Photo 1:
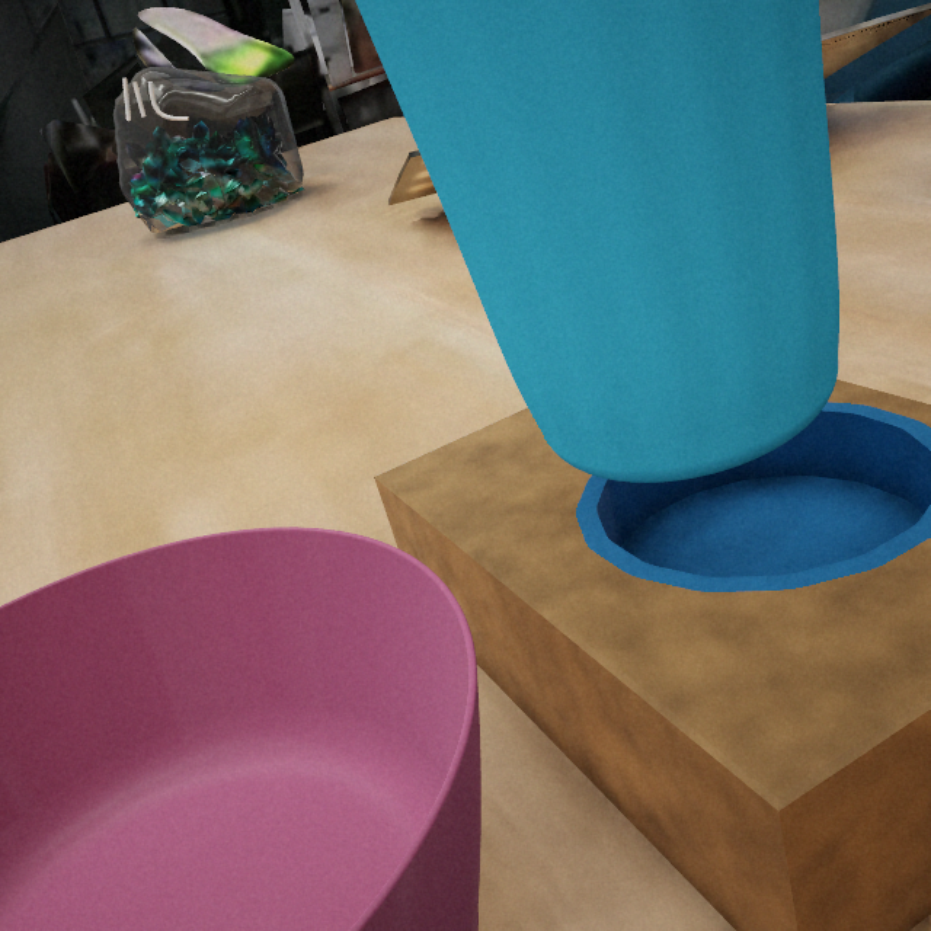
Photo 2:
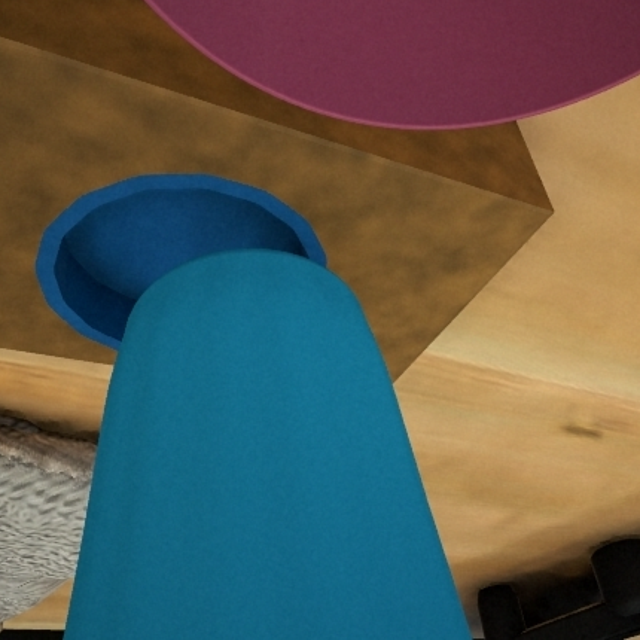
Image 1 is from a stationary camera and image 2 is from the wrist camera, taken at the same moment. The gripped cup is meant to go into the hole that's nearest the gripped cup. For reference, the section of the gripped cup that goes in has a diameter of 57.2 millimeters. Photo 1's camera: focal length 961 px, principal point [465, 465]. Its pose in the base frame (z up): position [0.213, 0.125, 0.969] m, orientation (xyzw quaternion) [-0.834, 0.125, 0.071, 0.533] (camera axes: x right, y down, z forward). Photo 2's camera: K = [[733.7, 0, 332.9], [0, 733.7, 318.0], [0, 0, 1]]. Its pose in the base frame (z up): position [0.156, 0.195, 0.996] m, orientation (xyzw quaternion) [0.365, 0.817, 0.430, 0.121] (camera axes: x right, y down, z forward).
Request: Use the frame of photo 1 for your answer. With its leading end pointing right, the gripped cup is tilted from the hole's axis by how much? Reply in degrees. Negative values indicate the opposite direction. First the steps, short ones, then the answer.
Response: Leading end at [688, 410]
50 mm back along its center line: [624, 148]
If it were straight, that would be at [641, 139]
The difference has a component of 17.1 px left
At about 6.25 px/mm, that's 17.1 / 6.25 = 2.7 mm
Its tail end leans asin(2.7 / 50) = 3° that way, so its leading end points right
Final answer: 3
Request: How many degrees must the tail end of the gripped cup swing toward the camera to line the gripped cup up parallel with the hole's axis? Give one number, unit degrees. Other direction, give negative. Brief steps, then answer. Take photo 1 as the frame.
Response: If it were straight, the gripped cup would be seen about 65° from end-on
It's seen about 61° from end-on
Its tail end leans 65 - 61 = 4° toward the camera, so its leading end points away from the camera
Final answer: -4
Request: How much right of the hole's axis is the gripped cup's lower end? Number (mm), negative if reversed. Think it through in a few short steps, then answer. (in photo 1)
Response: Leading end at [688, 410], hole at [758, 482]
Gap along the axis ≈ 12.4 mm
Pushed straight in, it lands at [698, 467]
Its miss has a component of 57.7 px left
Scale that way ≈ 5.53 px/mm
Offset = 57.7 / 5.53 = 10.4 mm
Final answer: -10.4
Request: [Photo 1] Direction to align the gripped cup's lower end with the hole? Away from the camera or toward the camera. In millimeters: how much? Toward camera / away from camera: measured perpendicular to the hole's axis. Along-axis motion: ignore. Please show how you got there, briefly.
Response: Photo 1: leading end at [688, 410], hole at [758, 482]
Photo 2: leading end at [246, 325], hole at [186, 281]
Let g be the gap along the axis, d the offset away from photo 1's camera, and s the offset to the right in photo 1
s ≈ -10.4 mm
In photo 1 it looks 15.1 mm out along the axis: 0.87 g + 0.49 d + 0.02 s = 15.1
In photo 2 it looks 13.8 mm across the axis (right is positive): 0.59 d - 0.8 s = 13.8
Solving: g = 12.4 mm, d = 9.3 mm
Final answer: toward, 9.3 mm
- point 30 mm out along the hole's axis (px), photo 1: [736, 329]
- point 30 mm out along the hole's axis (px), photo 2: [186, 388]
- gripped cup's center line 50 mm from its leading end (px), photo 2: [260, 522]
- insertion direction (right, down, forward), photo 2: [-0.12, -0.79, 0.60]
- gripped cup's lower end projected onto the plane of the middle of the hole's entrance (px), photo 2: [244, 285]
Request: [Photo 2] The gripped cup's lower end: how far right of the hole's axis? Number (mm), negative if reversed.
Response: 13.7
